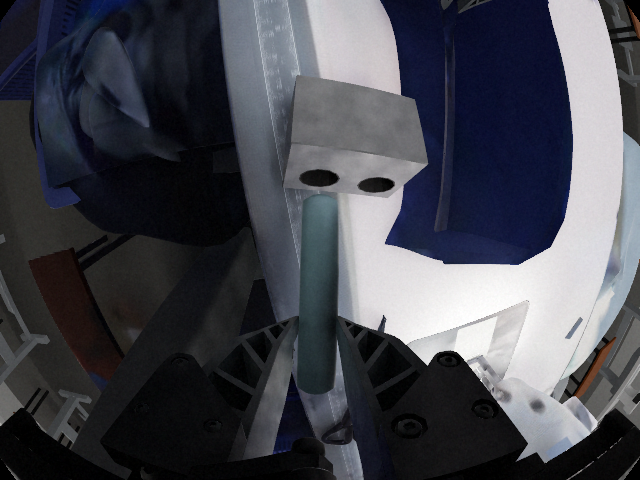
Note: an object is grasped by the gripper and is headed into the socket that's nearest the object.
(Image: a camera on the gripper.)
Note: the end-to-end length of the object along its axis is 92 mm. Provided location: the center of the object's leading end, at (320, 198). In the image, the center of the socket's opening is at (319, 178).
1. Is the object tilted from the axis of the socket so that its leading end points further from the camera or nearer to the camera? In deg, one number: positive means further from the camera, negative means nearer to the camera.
0
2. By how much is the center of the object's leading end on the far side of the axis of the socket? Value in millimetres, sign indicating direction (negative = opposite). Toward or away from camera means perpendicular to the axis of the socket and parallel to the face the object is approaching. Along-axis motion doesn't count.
-5
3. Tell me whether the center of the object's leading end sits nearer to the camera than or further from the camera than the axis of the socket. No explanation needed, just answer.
Nearer
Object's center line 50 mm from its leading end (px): (318, 302)
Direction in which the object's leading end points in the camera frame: [0.02, -0.97, 0.23]
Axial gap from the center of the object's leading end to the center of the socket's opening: 13 mm
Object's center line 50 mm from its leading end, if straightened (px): (319, 302)
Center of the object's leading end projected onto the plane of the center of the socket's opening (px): (320, 174)
